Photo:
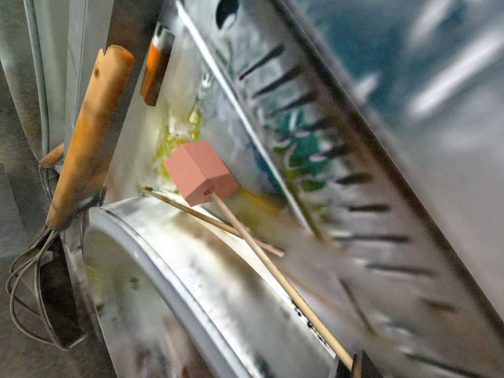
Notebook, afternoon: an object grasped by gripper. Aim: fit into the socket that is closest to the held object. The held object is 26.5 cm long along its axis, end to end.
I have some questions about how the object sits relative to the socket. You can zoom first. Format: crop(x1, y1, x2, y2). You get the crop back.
crop(170, 150, 270, 250)
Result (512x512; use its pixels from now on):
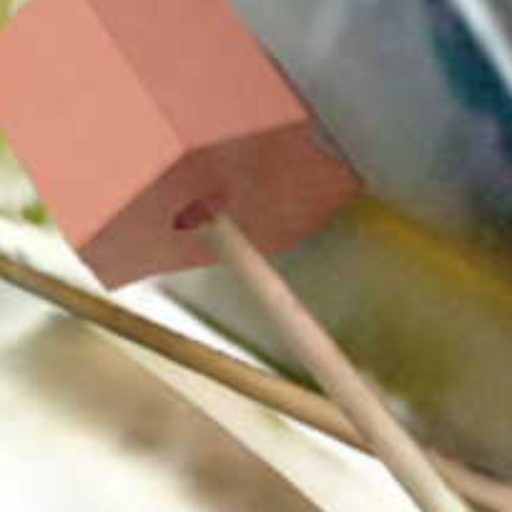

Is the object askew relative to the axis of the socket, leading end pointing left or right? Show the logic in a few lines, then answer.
Leading end at [211, 219]
30 mm back along its center line: [349, 390]
If it were straight, that would be at [330, 403]
The difference has a component of 22.5 px right
At about 7.79 px/mm, that's 22.5 / 7.79 = 2.9 mm
Its back end leans asin(2.9 / 30) = 6° that way, so its leading end points left
Answer: Left

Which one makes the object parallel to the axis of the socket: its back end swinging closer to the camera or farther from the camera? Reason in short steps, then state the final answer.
If it were straight, the object would be seen about 70° from end-on
It's seen about 73° from end-on
Its back end leans 73 - 70 = 3° farther from the camera, so its leading end points closer to the camera
Answer: Closer

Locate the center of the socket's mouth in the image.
[204, 208]

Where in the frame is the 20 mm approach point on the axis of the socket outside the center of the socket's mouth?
[282, 328]

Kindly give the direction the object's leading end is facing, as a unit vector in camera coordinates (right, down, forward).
[-0.65, -0.74, 0.17]

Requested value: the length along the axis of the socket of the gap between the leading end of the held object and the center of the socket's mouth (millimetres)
1.7 mm

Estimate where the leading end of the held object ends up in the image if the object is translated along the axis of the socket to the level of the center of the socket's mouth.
[204, 209]
